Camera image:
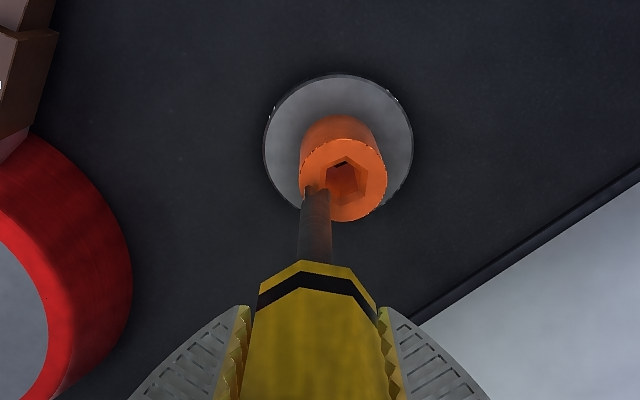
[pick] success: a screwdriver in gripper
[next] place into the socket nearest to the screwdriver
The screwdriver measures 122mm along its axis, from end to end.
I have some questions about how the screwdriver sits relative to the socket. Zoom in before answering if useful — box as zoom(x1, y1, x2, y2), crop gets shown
zoom(240, 130, 390, 280)
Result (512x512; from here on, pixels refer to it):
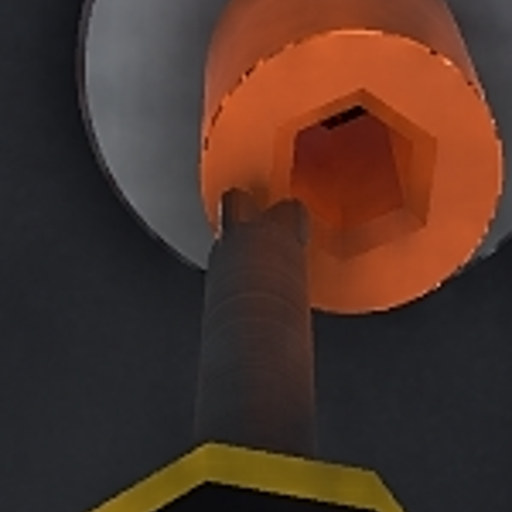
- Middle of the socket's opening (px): (352, 176)
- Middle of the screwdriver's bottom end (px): (258, 225)
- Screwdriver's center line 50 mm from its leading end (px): (254, 497)
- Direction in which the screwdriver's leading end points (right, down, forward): [0.00, -0.38, 0.92]
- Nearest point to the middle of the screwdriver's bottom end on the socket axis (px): (352, 177)
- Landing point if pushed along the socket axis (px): (258, 224)

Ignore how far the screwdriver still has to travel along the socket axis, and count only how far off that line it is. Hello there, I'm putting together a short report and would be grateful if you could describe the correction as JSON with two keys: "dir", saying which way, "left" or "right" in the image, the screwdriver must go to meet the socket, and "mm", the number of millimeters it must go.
{"dir": "right", "mm": 9.0}

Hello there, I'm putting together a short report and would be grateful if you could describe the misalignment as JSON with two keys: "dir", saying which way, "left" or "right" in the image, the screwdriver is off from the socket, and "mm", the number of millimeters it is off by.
{"dir": "left", "mm": 9.0}

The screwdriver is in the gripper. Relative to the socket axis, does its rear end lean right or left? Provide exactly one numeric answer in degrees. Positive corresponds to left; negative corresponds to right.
1

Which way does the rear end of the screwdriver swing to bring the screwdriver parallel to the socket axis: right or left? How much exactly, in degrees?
Right, 1°

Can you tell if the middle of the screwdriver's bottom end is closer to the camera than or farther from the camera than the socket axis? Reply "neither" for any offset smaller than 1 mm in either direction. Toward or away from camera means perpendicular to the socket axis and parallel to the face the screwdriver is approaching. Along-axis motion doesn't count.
Farther

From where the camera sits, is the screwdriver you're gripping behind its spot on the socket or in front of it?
Behind
